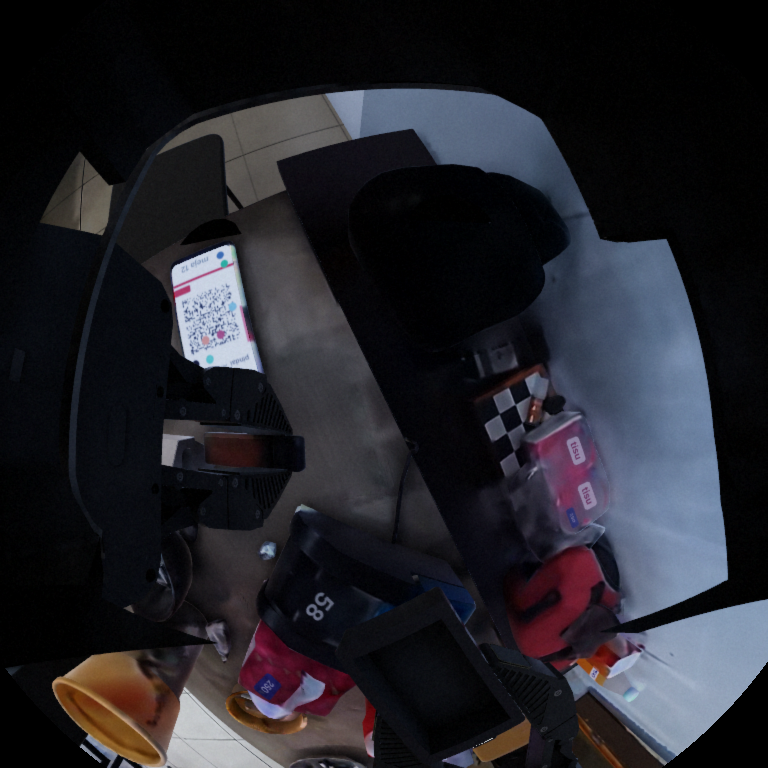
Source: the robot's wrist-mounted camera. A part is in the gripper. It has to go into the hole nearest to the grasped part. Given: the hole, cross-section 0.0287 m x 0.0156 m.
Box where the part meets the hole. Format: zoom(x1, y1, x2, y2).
zoom(150, 370, 340, 560)
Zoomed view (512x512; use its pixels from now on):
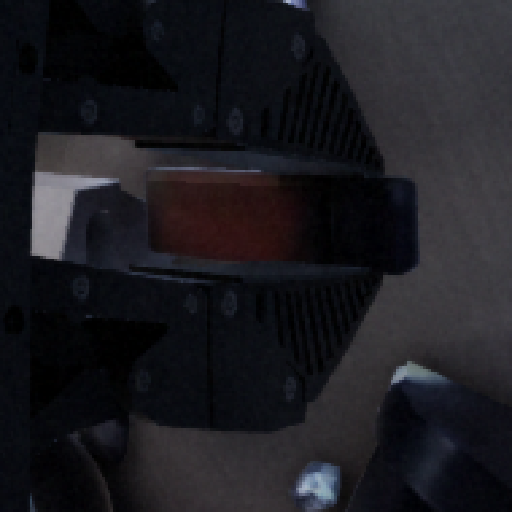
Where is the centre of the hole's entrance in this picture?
[101, 268]
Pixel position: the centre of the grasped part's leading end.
[153, 209]
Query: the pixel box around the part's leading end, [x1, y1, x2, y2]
[140, 168, 166, 251]
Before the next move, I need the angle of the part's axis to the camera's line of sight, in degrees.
46
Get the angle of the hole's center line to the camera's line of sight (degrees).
63
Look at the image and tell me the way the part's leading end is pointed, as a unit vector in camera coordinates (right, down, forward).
[-0.97, 0.05, 0.23]
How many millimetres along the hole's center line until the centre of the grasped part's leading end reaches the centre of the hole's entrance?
6 mm
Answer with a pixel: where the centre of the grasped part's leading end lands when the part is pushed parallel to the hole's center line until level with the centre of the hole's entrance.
[133, 207]
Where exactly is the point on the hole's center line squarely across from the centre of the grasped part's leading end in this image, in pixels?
[122, 270]
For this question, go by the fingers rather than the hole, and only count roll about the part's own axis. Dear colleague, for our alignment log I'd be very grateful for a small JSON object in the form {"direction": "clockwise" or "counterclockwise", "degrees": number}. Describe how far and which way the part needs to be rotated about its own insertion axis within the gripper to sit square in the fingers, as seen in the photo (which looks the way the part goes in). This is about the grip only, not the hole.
{"direction": "clockwise", "degrees": 8}
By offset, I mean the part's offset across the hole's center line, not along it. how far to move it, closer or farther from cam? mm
closer, 18 mm
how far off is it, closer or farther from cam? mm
farther, 18 mm
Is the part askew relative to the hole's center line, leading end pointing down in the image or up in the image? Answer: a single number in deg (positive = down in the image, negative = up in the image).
0
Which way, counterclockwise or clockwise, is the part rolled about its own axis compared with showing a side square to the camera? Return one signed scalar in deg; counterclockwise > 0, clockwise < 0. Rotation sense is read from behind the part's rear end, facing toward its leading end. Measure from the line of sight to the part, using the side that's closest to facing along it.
9
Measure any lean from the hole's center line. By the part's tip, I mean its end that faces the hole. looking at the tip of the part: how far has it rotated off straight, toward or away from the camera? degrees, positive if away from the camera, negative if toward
+21°
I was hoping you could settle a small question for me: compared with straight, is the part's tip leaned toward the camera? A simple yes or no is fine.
No
